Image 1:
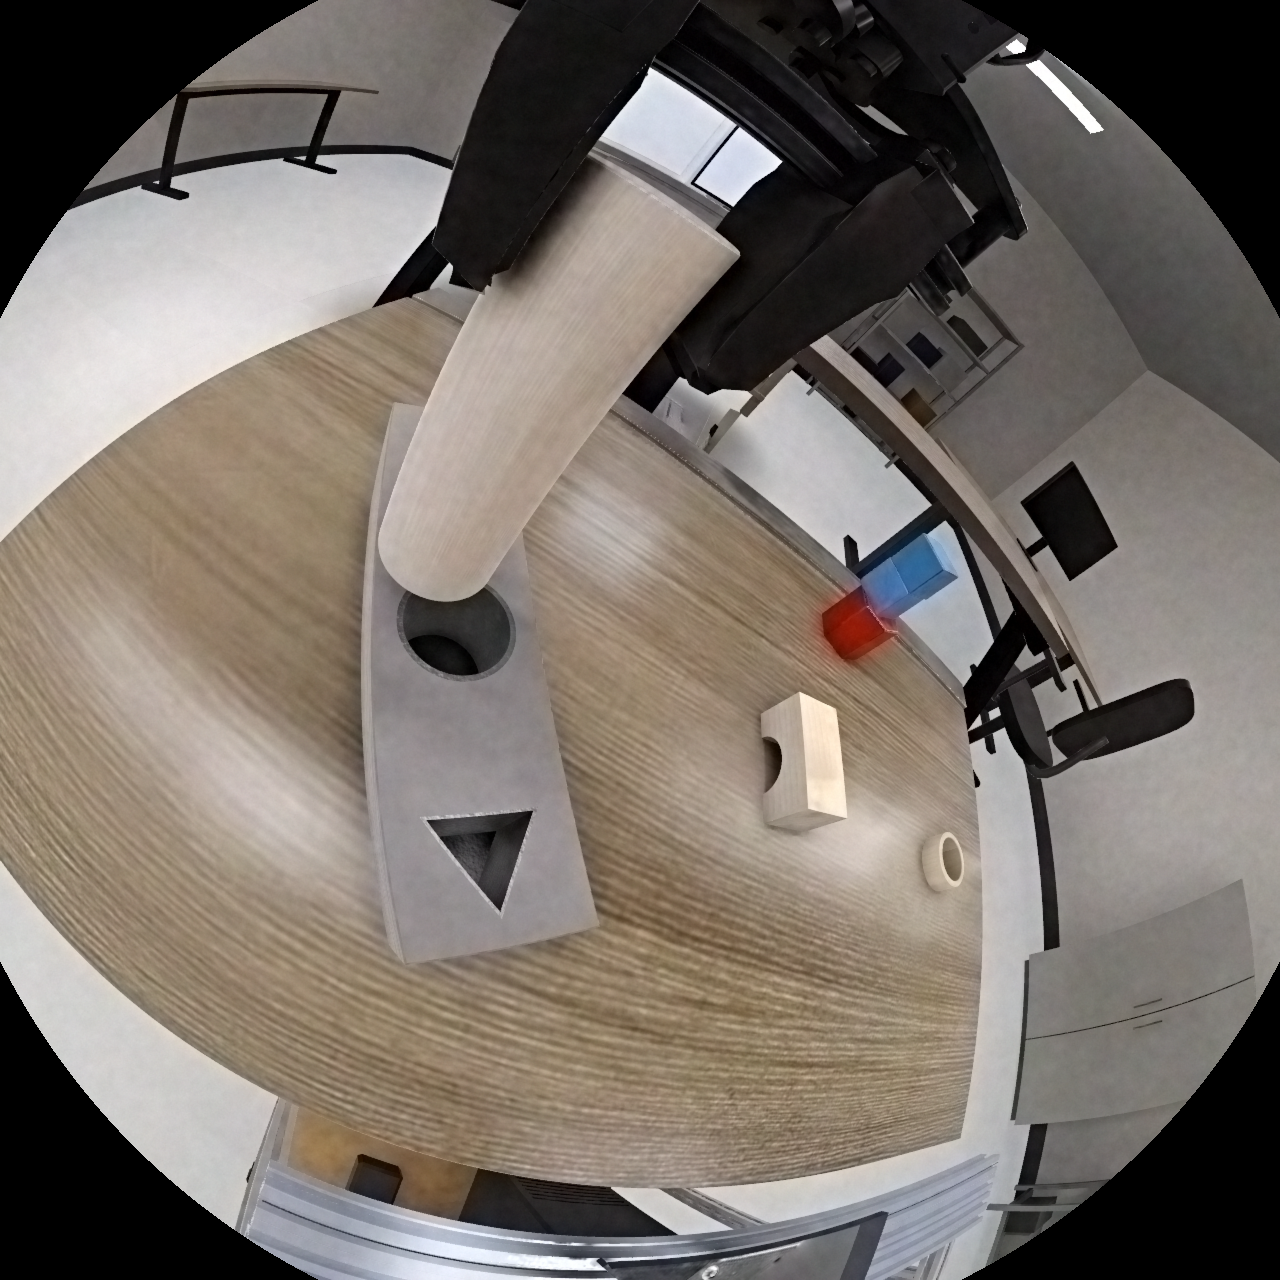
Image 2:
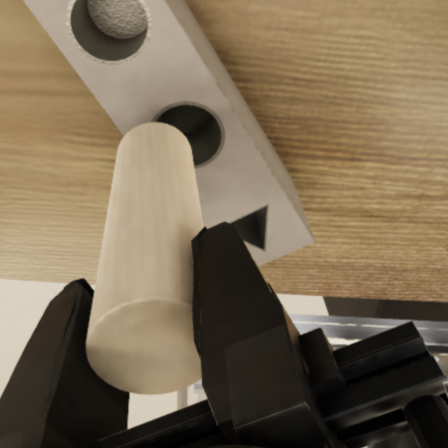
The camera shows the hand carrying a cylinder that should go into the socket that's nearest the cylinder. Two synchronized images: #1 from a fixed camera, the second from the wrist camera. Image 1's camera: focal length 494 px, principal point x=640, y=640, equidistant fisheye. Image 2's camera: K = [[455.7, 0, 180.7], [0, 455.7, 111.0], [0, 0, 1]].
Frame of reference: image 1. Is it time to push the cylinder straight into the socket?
No. Tilt the cylinder's back end 4° left, pivoting on its leading end. Move the cylinder 12.0 mm right and 4.4 mm toward the camera. Then guide it straight in.
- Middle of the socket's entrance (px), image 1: x=457, y=623
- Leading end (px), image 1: x=436, y=550
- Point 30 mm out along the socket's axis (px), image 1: x=489, y=555
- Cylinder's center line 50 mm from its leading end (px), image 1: x=526, y=384
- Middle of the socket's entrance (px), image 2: x=186, y=136
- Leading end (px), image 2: x=154, y=155
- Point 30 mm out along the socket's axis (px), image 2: x=186, y=173
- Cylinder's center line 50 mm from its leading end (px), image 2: x=155, y=235
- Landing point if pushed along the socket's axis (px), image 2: x=157, y=132
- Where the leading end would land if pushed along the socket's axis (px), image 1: x=421, y=595
